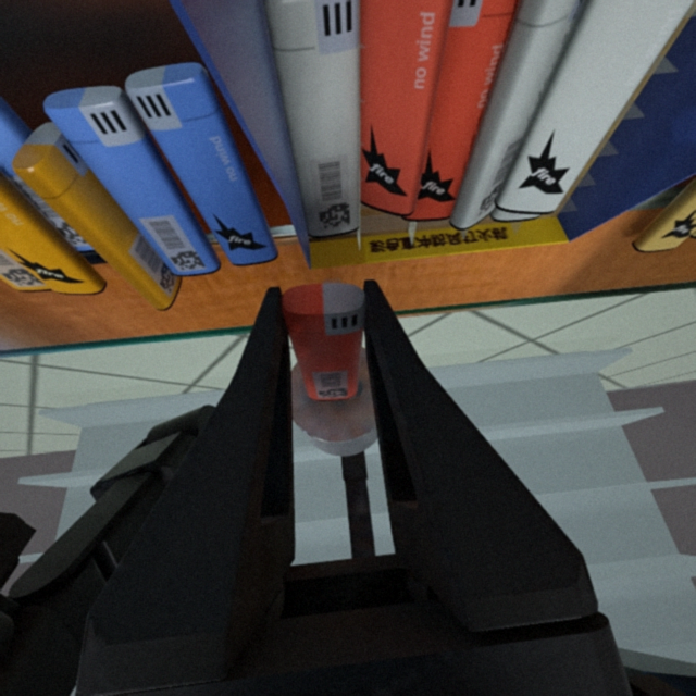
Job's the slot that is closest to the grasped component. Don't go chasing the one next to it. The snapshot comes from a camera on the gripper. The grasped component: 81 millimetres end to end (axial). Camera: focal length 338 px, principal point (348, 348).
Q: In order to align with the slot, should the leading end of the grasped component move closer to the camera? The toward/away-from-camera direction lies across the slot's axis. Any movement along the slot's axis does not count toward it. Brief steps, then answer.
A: Leading end at (332, 390), slot at (337, 388)
Gap along the axis ≈ 5.6 mm
Pushed straight in, it lands at (333, 393)
Its miss has a component of 3.7 px closer to the camera
Scale that way ≈ 1.85 px/mm
Offset = 3.7 / 1.85 = 2.0 mm
Final answer: no
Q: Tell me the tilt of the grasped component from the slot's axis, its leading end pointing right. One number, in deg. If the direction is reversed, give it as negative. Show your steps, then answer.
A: Leading end at (332, 390)
50 mm back along its center line: (328, 345)
If it were straight, that would be at (320, 346)
The difference has a component of 7.7 px right
At about 2.74 px/mm, that's 7.7 / 2.74 = 2.8 mm
Its back end leans asin(2.8 / 50) = 3° that way, so its leading end points left
Final answer: -3
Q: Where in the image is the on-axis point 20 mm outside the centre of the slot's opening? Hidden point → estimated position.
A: (334, 374)
